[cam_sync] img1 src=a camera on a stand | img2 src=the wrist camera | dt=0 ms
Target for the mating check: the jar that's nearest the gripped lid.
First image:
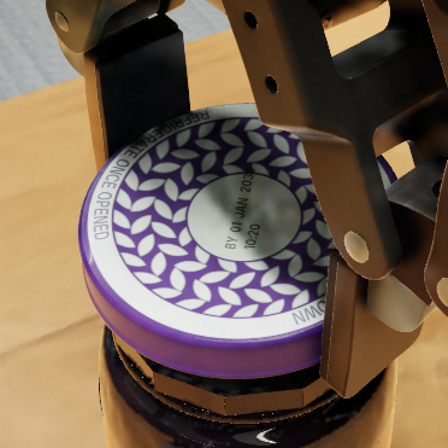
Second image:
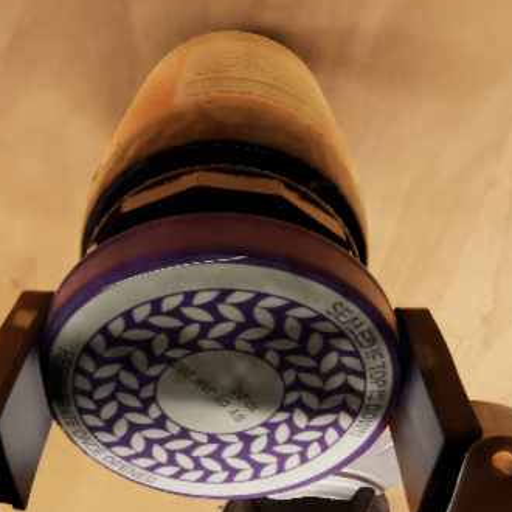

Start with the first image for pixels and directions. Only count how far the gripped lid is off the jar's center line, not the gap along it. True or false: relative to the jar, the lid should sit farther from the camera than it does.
True
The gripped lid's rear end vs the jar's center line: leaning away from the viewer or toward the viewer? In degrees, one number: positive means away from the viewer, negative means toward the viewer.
-3
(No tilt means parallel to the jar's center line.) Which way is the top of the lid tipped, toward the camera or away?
toward
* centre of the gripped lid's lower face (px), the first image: (246, 242)
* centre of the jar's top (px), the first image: (248, 281)
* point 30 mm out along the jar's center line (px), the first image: (247, 180)
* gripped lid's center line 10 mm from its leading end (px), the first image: (244, 210)
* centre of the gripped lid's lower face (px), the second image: (221, 362)
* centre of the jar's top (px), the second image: (220, 318)
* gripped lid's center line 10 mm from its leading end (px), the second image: (219, 401)
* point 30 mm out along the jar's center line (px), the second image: (214, 423)
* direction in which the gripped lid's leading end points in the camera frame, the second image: [0.01, -0.43, 0.90]
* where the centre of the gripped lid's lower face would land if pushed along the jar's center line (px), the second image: (223, 321)
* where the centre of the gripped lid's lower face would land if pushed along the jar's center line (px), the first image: (247, 284)
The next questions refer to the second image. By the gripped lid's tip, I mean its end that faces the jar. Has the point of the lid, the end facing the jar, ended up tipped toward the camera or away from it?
Toward the camera
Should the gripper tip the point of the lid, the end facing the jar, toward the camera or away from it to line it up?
Away from it
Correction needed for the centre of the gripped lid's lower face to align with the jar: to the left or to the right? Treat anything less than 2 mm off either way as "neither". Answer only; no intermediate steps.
neither
